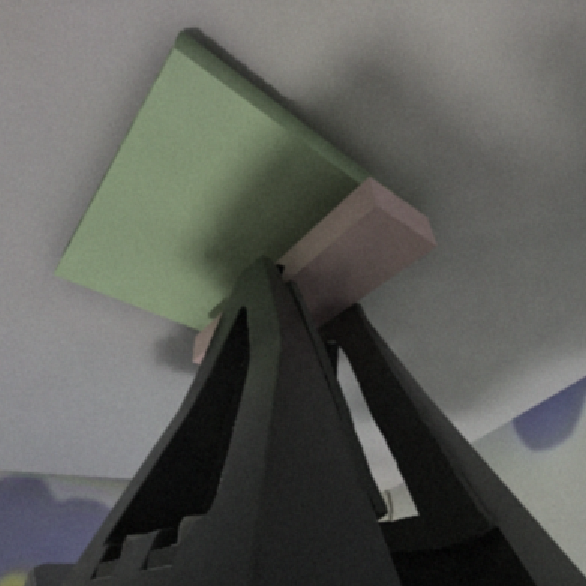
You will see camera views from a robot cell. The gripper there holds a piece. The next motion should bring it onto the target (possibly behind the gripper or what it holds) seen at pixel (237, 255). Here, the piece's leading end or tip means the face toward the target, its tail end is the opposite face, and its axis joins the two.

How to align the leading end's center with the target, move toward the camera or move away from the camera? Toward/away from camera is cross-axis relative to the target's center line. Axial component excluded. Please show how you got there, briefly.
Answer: Leading end at (293, 286), target at (237, 255)
Gap along the axis ≈ 9.3 mm
Pushed straight on, it lands at (292, 262)
Its miss has a component of 5.2 px away from the camera
Scale that way ≈ 2.51 px/mm
Offset = 5.2 / 2.51 = 2.1 mm
Answer: Toward

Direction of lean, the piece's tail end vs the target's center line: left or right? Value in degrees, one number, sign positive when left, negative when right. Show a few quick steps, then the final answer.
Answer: Leading end at (293, 286)
10 mm back along its center line: (295, 316)
If it were straight, that would be at (294, 315)
The difference has a component of 0.6 px right
At about 3.85 px/mm, that's 0.6 / 3.85 = 0.2 mm
Its tail end leans asin(0.2 / 10) = 1° that way, so its leading end points left
Answer: -1

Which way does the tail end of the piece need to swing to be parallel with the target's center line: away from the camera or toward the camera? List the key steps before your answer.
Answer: If it were straight, the piece would be seen about 49° from end-on
It's seen about 52° from end-on
Its tail end leans 52 - 49 = 3° away from the camera, so its leading end points toward the camera
Answer: Toward

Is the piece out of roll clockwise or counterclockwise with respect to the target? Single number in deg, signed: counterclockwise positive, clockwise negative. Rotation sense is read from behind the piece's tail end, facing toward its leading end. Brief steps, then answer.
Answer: Across its leading end, its midline runs from (263, 273) to (320, 298)
Matched to the target, that would run from (264, 272) to (320, 298)
So it's rolled about 1° counterclockwise
Answer: 1

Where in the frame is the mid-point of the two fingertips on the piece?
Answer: (297, 289)

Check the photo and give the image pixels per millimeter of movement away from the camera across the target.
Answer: 2.6

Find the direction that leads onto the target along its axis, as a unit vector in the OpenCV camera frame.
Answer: [-0.04, -0.77, 0.64]

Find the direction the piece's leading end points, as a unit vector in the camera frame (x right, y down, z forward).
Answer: [-0.05, -0.80, 0.59]

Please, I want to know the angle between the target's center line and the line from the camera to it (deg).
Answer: 45°

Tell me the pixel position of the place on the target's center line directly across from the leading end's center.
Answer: (235, 280)
